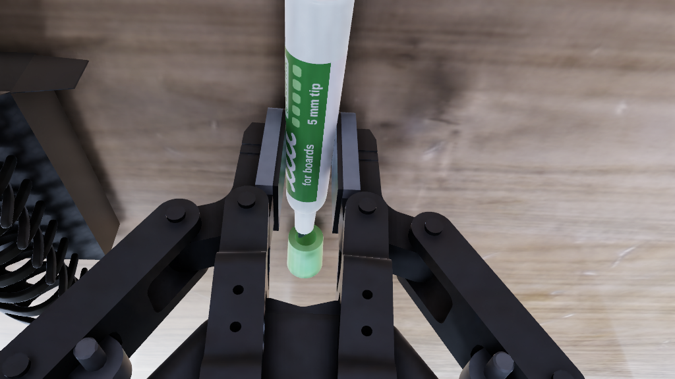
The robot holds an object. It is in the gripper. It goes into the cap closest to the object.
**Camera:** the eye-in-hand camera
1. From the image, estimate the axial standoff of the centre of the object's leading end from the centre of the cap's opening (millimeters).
3.0 mm
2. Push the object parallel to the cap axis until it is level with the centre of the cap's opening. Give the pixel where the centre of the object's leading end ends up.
[301, 240]
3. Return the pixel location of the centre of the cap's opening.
[305, 236]
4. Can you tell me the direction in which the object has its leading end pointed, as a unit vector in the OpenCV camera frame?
[-0.09, 0.62, 0.78]
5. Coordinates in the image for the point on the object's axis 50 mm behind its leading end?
[306, 160]
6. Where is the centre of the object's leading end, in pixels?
[301, 236]
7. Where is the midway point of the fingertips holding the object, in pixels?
[310, 143]
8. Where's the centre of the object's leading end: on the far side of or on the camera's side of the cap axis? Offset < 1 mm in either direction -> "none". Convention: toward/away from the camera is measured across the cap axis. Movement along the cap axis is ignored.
camera's side
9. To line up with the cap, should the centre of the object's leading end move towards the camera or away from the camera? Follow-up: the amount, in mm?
away, 1.8 mm
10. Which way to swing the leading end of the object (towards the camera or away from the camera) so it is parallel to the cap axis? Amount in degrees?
towards, 0.4°
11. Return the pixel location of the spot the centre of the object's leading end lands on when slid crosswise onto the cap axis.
[306, 232]
